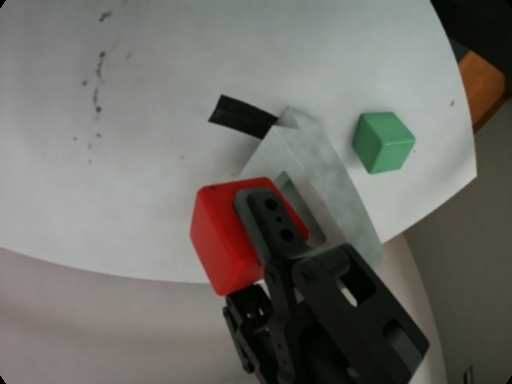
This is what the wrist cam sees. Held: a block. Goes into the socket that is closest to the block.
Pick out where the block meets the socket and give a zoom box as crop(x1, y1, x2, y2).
crop(160, 100, 390, 330)
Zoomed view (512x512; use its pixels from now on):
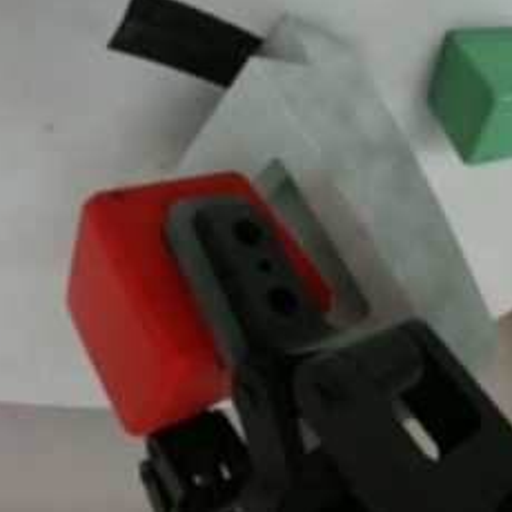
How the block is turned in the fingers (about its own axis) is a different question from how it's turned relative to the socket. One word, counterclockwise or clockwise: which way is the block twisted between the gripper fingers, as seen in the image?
counterclockwise
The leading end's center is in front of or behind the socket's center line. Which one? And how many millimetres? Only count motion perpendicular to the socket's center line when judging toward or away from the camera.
0 mm
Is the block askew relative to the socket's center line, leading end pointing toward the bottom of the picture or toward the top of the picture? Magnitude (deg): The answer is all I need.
up, 2°
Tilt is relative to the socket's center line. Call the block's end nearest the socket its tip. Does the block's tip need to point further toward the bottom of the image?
Yes
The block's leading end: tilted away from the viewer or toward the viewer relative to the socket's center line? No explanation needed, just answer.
toward
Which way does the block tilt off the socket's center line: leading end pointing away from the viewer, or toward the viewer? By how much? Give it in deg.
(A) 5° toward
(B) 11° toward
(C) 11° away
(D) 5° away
A
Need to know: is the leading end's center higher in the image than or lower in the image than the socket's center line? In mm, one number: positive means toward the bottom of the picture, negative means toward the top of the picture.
0
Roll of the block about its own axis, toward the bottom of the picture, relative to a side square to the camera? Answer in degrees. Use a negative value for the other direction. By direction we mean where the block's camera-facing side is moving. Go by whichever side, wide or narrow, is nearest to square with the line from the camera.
-25
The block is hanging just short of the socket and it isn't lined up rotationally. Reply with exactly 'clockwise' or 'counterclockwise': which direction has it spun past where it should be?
counterclockwise
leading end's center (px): [254, 281]
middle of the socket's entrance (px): [270, 277]
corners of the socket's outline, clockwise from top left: [276, 153], [374, 313], [262, 382], [195, 249]
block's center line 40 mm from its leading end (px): [131, 320]
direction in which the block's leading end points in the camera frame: [0.81, -0.16, 0.57]
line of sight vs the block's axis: 53°
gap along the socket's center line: 7 mm
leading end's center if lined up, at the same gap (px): [253, 282]
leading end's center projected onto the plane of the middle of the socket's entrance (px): [271, 276]
